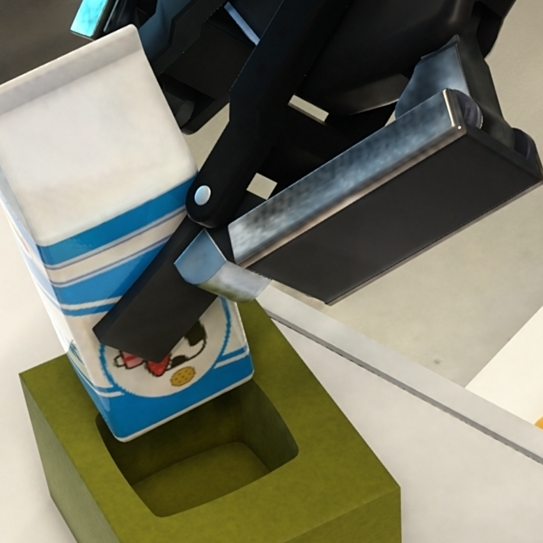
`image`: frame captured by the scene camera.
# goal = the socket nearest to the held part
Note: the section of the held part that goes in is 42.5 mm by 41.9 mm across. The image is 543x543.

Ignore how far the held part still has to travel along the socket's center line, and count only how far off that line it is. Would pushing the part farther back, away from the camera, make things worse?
Yes
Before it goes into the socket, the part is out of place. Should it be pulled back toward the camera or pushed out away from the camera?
Pulled back
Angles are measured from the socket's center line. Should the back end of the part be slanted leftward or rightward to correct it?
It should be slanted rightward.
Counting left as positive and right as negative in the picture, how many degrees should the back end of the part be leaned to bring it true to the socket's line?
-6°
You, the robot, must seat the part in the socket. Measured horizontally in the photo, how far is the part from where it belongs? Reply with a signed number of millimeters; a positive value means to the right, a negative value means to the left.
-6.1 mm
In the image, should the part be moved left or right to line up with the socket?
Right
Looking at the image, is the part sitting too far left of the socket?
Yes
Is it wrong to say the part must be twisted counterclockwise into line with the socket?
No
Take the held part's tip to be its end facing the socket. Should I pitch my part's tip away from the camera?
No.
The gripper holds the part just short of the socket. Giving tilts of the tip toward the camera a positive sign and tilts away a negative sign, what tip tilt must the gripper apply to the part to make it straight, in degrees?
+4°
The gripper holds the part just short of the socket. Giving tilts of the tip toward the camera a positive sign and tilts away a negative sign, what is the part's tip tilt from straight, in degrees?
-4°
